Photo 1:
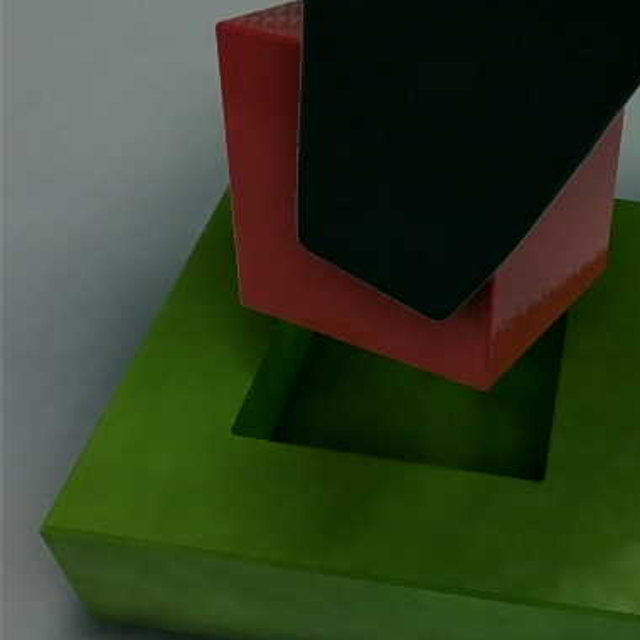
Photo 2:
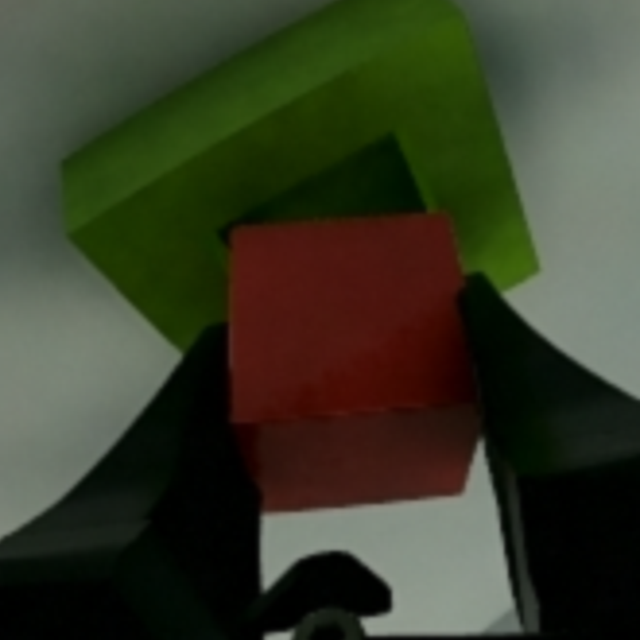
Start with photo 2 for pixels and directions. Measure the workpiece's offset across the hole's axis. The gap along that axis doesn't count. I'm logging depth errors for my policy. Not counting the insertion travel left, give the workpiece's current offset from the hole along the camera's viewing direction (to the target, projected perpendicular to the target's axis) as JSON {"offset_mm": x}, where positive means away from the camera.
{"offset_mm": -2}
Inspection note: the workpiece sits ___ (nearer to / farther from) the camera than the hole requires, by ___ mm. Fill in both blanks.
Nearer to, 2 mm
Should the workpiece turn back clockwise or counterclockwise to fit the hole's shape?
counterclockwise
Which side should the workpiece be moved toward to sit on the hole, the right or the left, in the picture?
right
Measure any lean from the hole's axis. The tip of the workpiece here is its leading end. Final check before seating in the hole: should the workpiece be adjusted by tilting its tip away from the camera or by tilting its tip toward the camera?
It should be adjusted by tilting its tip 3° away from the camera.
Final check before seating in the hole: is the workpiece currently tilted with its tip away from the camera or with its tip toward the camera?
It is tilted with its tip 3° toward the camera.
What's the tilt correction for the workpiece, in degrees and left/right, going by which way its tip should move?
16° left
